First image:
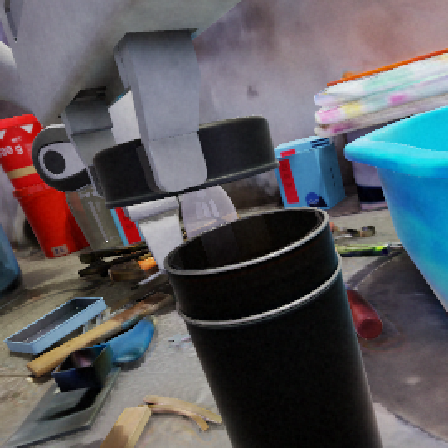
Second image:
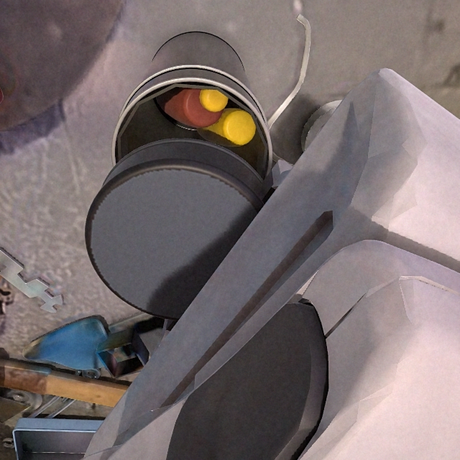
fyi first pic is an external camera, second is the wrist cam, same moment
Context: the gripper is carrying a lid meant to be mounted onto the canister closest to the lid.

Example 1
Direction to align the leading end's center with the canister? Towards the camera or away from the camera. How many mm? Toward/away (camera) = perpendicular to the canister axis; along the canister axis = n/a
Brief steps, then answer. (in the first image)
The first image: leading end at (195, 186), canister at (245, 234)
The second image: leading end at (187, 223), canister at (192, 161)
Let g be the gap along the axis, d the offset away from the first image's camera, and s the offset to the right in the first image
s ≈ -15.3 mm
In the first image it looks 29.0 mm out along the axis: 0.97 g + 0.26 d + 0.01 s = 29.0
In the second image it looks -1.2 mm across the axis (right is positive): -0.79 d - 0.62 s = -1.2
Solving: g = 26.4 mm, d = 13.5 mm
Answer: Towards, 13.5 mm
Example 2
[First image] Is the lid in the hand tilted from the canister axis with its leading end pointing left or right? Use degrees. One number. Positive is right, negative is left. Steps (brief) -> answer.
Leading end at (195, 186)
10 mm back along its center line: (189, 165)
If it were straight, that would be at (188, 165)
The difference has a component of 1.0 px right
At about 2.15 px/mm, that's 1.0 / 2.15 = 0.5 mm
Its back end leans asin(0.5 / 10) = 3° that way, so its leading end points left
Answer: -3
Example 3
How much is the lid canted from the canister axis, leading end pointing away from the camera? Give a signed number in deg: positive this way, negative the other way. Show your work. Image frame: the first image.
If it were straight, the lid would be seen about 83° from end-on
It's seen about 87° from end-on
Its back end leans 87 - 83 = 4° away from the camera, so its leading end points towards the camera
Answer: -4
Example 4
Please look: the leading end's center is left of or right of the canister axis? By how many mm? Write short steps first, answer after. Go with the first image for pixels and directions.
Leading end at (195, 186), canister at (245, 234)
Gap along the axis ≈ 26.6 mm
Pushed straight on, it lands at (212, 237)
Its miss has a component of 31.8 px left
Scale that way ≈ 2.08 px/mm
Offset = 31.8 / 2.08 = 15.3 mm
Answer: Left, 15.3 mm
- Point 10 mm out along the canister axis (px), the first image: (239, 214)
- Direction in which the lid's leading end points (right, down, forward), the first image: [0.22, 0.95, 0.23]
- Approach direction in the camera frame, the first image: [0.26, 0.91, 0.31]
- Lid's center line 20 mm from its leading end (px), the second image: (181, 247)
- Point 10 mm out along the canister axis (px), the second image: (192, 169)
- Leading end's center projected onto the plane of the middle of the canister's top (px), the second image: (188, 197)
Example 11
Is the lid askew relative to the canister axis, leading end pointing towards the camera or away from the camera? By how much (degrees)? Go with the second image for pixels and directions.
Towards, 1°
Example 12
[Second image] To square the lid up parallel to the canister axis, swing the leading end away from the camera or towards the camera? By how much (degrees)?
Away, 1°
